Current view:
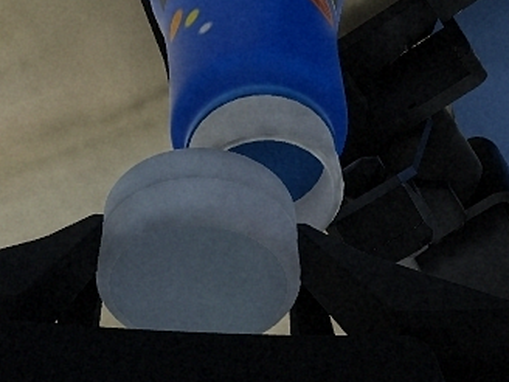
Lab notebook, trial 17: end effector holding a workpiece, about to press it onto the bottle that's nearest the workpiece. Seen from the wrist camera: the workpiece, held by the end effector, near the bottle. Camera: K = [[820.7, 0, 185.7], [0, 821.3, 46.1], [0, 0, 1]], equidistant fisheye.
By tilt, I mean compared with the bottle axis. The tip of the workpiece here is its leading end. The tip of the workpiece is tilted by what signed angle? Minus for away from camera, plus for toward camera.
+4.6°
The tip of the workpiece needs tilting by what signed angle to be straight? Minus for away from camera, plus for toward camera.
-4.6°
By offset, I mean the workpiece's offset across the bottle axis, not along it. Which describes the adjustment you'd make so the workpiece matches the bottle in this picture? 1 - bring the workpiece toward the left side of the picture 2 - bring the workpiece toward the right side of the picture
2
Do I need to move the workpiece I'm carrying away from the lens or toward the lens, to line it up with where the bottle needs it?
I need to move it toward the lens.
